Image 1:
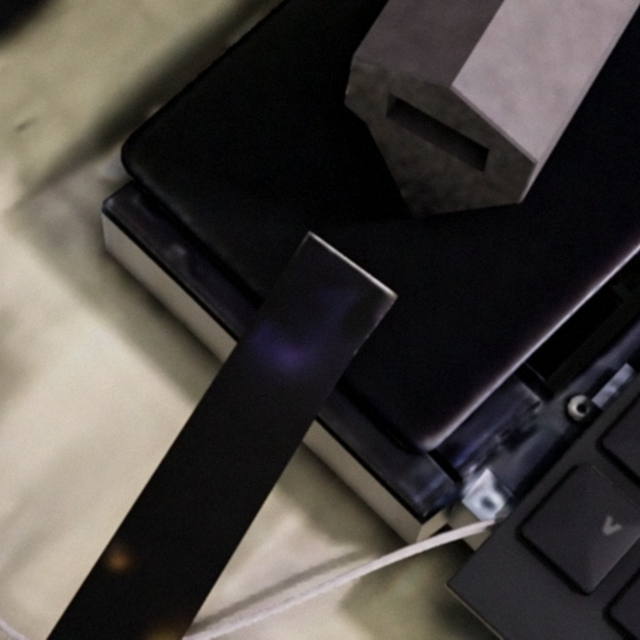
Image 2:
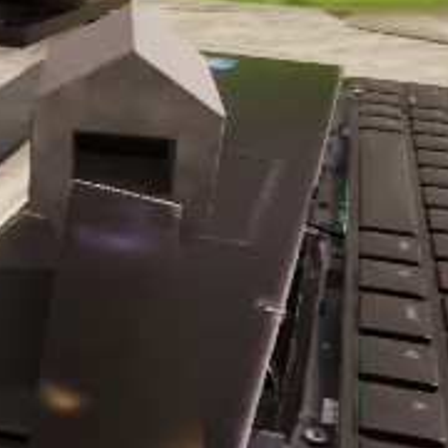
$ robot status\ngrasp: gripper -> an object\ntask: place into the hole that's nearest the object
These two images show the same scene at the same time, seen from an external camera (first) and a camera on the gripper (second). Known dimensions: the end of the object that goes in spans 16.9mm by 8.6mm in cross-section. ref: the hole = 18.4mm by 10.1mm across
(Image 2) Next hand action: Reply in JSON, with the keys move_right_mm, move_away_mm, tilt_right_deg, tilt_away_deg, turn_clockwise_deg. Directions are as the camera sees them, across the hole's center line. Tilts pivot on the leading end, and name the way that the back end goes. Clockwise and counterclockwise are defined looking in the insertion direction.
{"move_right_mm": 0.2, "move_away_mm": 0.3, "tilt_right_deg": 1, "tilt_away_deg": -1, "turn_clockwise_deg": -8}
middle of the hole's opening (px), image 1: (436, 133)
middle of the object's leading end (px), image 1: (351, 267)
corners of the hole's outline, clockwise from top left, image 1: (388, 92), (491, 150), (483, 173), (383, 116)
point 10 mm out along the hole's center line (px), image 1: (404, 184)
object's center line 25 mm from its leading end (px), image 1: (264, 404)
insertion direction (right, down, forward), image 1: [0.50, -0.78, 0.37]
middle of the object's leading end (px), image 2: (122, 217)
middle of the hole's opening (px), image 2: (123, 163)
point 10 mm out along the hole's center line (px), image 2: (123, 183)
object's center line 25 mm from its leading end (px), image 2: (119, 295)
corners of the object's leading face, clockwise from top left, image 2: (72, 178), (184, 203), (169, 254), (61, 231)
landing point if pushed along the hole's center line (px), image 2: (122, 162)
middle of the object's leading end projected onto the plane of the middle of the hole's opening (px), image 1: (435, 131)
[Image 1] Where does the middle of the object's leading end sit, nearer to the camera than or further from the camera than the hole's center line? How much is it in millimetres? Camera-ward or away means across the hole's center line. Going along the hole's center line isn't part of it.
0 mm
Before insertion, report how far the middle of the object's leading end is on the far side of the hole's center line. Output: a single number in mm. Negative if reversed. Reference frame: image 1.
0
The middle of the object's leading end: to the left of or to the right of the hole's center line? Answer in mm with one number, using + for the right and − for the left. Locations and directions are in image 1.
0
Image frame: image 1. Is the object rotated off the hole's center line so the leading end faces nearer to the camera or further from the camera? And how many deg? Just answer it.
1 degree nearer
